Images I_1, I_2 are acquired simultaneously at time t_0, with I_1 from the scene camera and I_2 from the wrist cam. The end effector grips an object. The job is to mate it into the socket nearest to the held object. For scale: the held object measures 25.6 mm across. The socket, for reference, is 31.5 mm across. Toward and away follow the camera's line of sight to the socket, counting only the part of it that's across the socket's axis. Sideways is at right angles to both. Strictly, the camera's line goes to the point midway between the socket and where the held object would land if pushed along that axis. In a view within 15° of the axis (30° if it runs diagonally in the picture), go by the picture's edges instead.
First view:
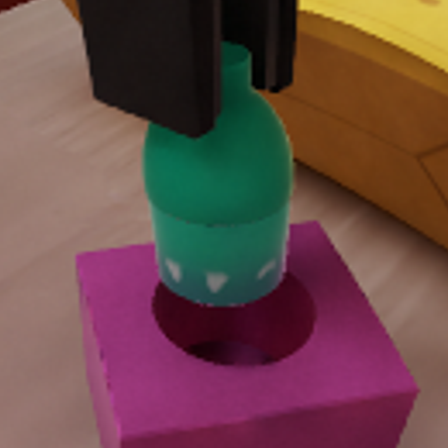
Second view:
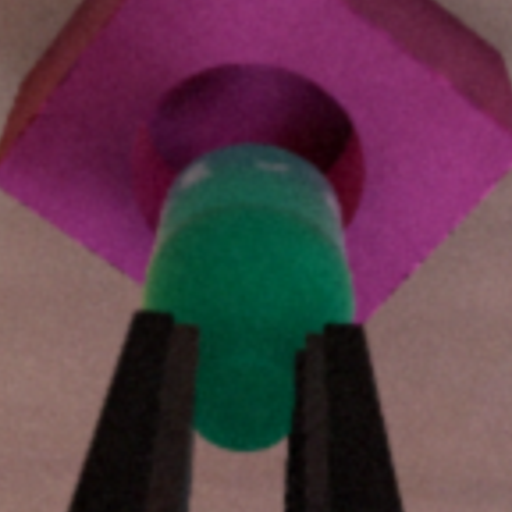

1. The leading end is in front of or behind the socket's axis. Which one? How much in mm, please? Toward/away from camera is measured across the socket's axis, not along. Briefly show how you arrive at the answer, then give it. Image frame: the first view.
The first view: leading end at (221, 267), socket at (234, 305)
The second view: leading end at (251, 221), socket at (247, 174)
Let g be the gap along the axis, d the offset away from the first view's camera, and s the offset to the right in the first view
s ≈ -3.1 mm
In the first view it looks 6.5 mm out along the axis: 0.75 g + 0.66 d + 0.01 s = 6.5
In the second view it looks 0.8 mm across the axis (right is positive): -0.83 d - 0.56 s = 0.8
Solving: g = 7.7 mm, d = 1.1 mm
Final answer: Behind, 1.1 mm
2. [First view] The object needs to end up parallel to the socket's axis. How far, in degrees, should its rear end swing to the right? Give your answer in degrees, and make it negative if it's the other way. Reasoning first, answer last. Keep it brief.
Leading end at (221, 267)
20 mm back along its center line: (218, 170)
If it were straight, that would be at (225, 173)
The difference has a component of 7.4 px to the left
At about 5.94 px/mm, that's 7.4 / 5.94 = 1.2 mm
Its rear end leans asin(1.2 / 20) = 3° that way, so its leading end points to the right
Final answer: 3
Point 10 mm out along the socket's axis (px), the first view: (238, 263)
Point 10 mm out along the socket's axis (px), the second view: (245, 206)
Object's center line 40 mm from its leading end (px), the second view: (243, 403)
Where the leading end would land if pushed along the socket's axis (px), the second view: (252, 195)
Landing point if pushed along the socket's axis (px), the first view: (219, 300)
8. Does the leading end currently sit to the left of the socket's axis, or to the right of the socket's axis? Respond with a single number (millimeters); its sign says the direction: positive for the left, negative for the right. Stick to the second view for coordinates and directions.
-0.8
